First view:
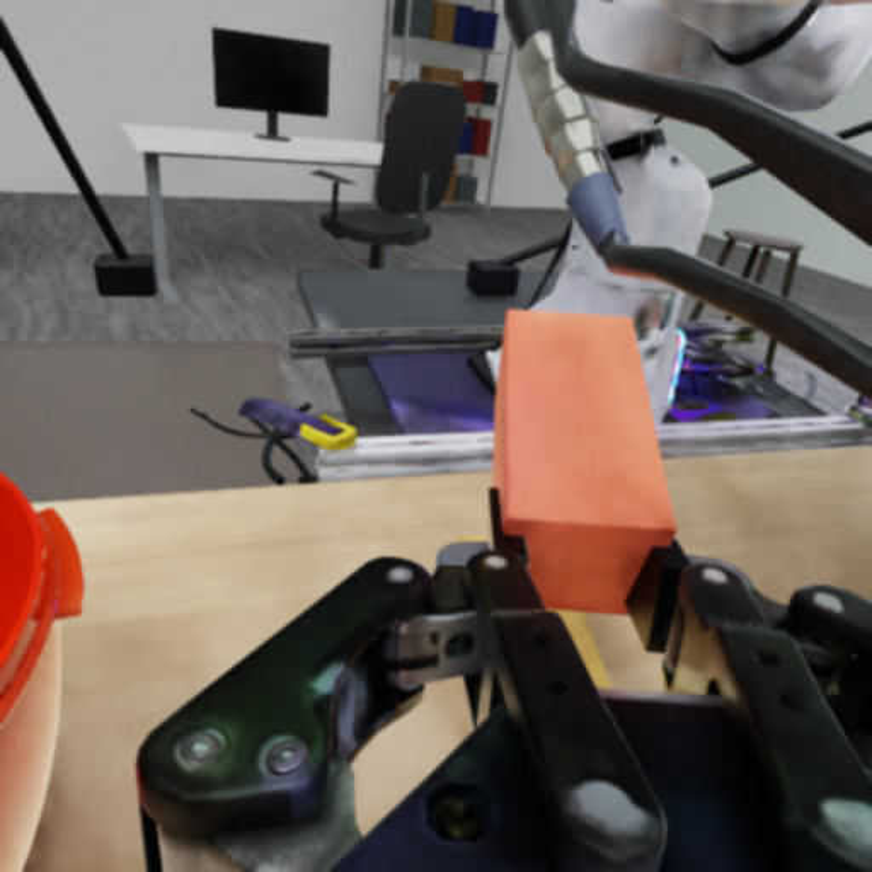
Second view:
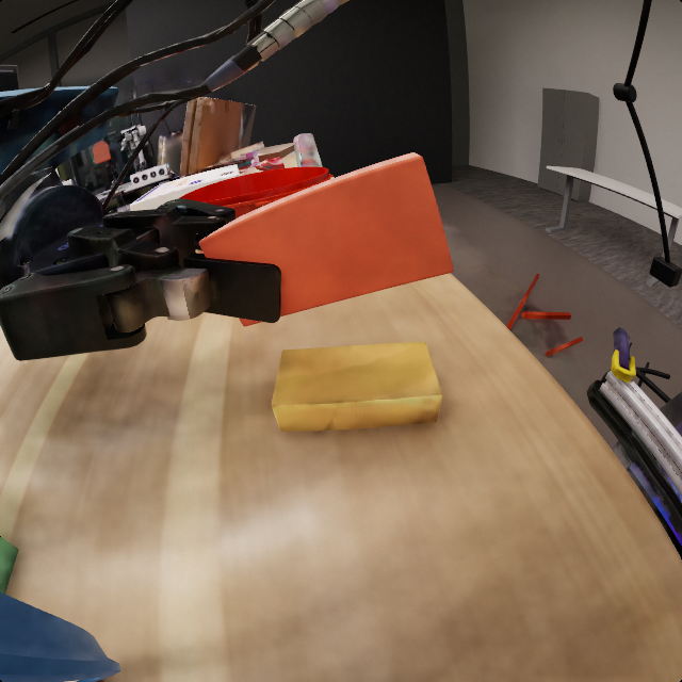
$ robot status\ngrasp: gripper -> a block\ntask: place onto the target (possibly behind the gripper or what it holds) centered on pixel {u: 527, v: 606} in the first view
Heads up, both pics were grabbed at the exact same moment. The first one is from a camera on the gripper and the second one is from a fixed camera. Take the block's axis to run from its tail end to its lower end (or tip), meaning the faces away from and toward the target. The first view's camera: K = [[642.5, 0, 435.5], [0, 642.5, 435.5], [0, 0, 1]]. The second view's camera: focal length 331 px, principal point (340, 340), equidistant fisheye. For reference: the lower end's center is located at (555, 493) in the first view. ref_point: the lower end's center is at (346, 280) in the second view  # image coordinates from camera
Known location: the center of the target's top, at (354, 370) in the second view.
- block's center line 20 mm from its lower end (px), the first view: (566, 446)
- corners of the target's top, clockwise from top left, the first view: (457, 533), (557, 536), (620, 702), (485, 702)
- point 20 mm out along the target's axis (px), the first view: (538, 558)
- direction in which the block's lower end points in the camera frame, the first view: [-0.02, 0.70, 0.72]
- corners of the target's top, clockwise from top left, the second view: (281, 348), (426, 339), (443, 395), (269, 405)
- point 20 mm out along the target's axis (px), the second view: (352, 335)
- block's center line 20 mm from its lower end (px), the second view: (326, 231)
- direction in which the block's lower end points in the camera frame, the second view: [0.35, 0.80, 0.48]
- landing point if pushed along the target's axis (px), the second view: (353, 370)
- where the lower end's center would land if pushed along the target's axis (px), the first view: (527, 607)
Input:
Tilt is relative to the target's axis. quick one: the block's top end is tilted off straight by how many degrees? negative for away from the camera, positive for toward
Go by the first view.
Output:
+17.0°
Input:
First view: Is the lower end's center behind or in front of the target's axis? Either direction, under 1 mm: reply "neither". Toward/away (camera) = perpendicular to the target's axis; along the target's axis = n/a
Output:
neither
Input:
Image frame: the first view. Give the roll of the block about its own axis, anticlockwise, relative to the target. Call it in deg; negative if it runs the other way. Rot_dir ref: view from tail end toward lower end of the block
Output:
-8.2
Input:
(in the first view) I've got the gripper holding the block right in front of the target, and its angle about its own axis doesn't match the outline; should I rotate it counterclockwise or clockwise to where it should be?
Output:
Rotate it 8.2° counterclockwise.
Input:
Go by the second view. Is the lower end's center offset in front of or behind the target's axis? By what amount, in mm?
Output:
0.0 mm
